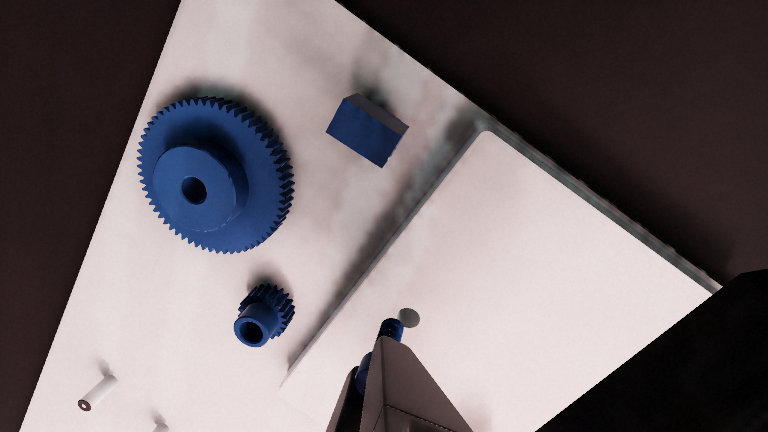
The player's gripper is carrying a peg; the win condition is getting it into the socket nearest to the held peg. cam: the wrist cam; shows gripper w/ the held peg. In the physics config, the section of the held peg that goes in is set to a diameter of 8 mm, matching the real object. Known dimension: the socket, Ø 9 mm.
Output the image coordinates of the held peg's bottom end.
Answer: (392, 327)

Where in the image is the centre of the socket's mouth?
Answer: (408, 318)

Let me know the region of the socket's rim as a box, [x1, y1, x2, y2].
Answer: [396, 308, 419, 327]

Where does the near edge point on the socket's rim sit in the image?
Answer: (410, 308)

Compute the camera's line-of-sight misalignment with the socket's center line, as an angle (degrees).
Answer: 36

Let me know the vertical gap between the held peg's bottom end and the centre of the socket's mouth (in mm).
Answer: 16.7

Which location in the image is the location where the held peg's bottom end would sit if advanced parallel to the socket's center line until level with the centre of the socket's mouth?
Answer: (400, 300)

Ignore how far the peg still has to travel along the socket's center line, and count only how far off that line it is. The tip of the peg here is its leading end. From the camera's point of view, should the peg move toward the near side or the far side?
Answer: Toward the far side.
